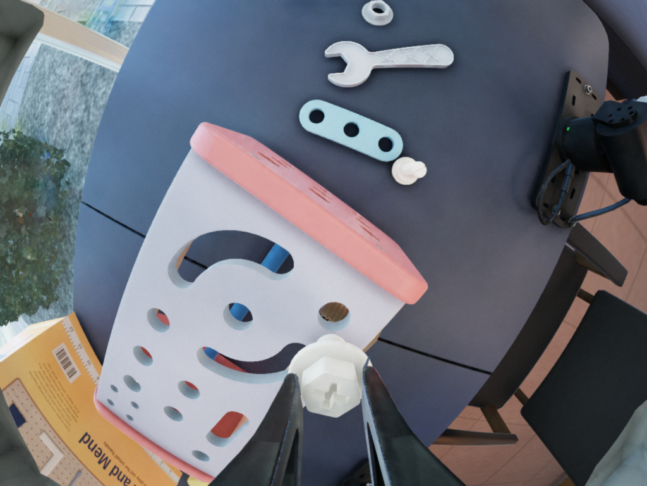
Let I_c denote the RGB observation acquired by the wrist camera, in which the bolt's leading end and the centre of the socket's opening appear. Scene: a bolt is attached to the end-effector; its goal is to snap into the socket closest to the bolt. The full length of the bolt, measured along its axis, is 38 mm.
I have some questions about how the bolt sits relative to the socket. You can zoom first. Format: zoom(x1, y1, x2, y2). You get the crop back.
zoom(230, 306, 410, 486)
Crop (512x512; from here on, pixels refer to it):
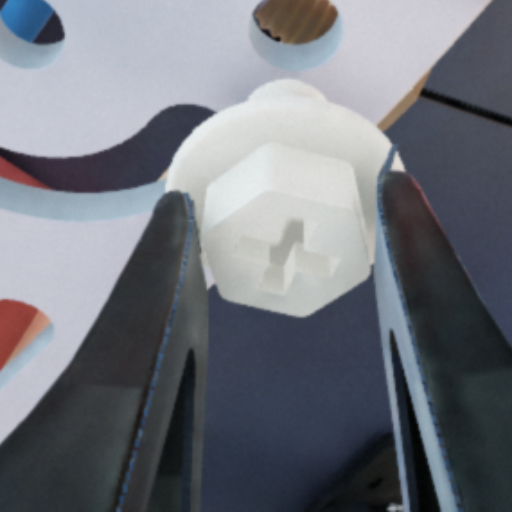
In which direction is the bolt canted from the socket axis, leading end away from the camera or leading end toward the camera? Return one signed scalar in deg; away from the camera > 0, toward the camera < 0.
3.2
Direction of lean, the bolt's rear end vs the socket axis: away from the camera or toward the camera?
toward
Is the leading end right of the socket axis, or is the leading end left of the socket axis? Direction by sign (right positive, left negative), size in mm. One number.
-1.6
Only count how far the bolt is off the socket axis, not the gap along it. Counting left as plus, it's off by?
1.6 mm
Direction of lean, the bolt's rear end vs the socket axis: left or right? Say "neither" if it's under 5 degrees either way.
neither
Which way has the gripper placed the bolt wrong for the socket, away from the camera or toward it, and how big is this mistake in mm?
Away from the camera, 12.0 mm.
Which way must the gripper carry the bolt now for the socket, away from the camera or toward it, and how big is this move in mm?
Toward the camera, 12.0 mm.
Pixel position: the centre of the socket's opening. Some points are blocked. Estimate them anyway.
(295,30)
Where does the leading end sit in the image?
(284,109)
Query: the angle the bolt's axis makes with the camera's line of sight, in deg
30.1 degrees
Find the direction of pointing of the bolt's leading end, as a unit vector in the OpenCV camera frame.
[0.02, -0.17, 0.99]
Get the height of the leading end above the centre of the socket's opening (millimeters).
5.6 mm
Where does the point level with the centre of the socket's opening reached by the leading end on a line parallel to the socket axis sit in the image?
(285,92)
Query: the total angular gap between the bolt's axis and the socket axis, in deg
3.3 degrees
